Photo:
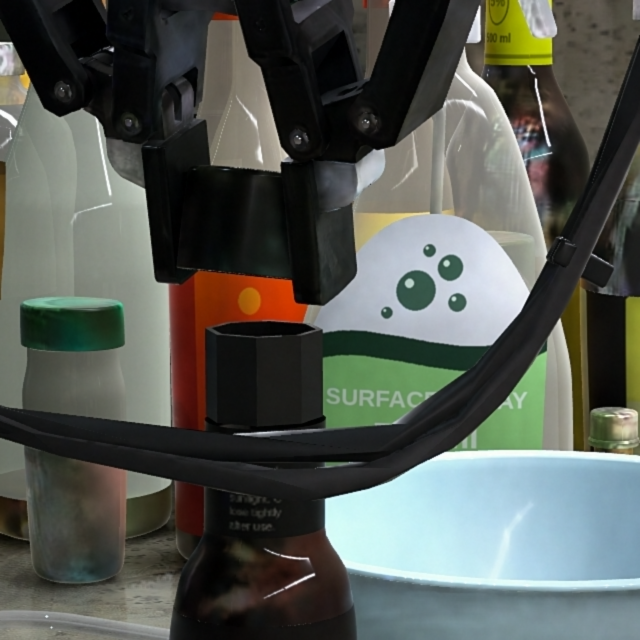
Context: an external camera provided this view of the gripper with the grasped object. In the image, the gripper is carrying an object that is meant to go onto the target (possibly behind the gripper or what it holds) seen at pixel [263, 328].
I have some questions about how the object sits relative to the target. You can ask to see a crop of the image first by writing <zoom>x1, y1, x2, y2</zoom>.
<zoom>90, 80, 390, 380</zoom>
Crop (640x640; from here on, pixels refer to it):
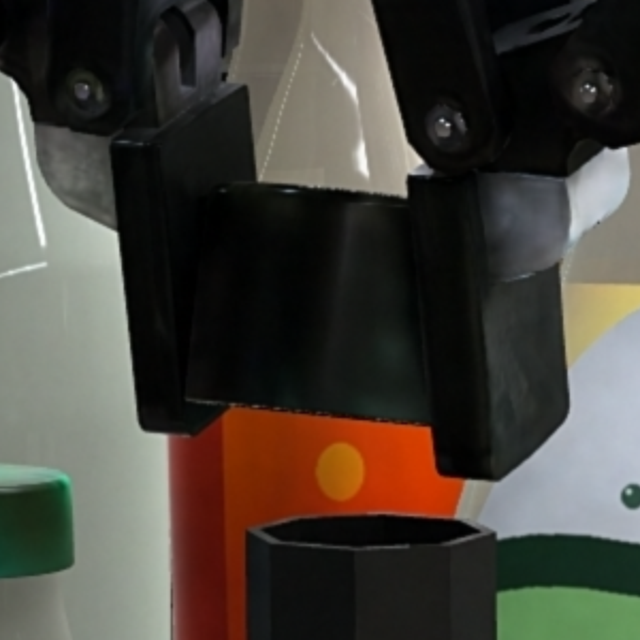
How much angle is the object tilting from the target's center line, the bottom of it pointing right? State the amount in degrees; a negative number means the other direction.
-7
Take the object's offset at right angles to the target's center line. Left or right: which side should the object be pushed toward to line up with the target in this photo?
right
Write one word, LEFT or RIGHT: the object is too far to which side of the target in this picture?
LEFT
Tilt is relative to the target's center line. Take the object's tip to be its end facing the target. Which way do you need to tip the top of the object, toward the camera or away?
toward
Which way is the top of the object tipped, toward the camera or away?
away
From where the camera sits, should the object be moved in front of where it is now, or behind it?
in front
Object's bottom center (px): [330, 417]
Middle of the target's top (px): [371, 530]
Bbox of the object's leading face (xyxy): [185, 400, 475, 433]
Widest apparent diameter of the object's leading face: 293 px
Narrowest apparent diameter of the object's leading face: 3 px
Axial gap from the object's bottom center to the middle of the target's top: 12 mm
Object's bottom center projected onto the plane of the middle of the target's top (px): [331, 523]
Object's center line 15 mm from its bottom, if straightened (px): [329, 288]
